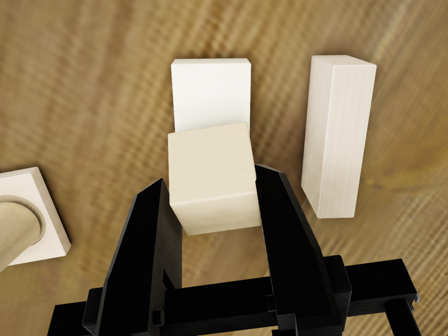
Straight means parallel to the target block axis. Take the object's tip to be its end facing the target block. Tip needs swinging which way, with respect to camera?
Away from the camera.
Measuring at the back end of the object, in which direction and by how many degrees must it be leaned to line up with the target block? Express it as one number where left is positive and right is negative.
+4.1°
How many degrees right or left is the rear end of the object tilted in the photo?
4.1° right.
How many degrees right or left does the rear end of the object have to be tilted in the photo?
4.1° left.
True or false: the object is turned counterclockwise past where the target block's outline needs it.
True
